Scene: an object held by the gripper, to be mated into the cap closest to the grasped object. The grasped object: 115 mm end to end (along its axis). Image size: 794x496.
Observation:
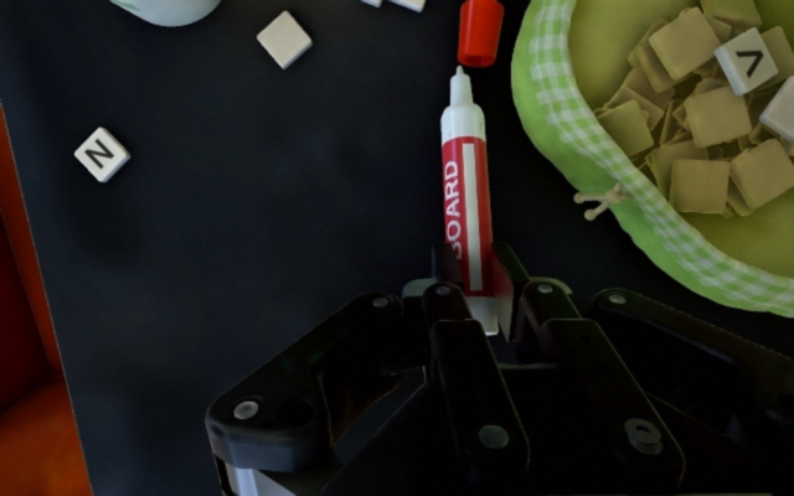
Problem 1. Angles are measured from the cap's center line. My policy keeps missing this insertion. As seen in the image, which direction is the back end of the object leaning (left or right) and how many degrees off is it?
Right, 9 degrees
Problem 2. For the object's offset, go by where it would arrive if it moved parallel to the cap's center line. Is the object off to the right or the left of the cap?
It's off to the left.
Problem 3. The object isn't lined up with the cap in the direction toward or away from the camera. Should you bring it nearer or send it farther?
Farther
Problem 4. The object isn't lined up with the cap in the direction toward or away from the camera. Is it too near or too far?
Too near
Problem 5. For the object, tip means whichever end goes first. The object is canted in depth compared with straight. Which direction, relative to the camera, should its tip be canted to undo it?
Toward the camera
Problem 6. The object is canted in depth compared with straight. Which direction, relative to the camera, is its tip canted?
Away from the camera
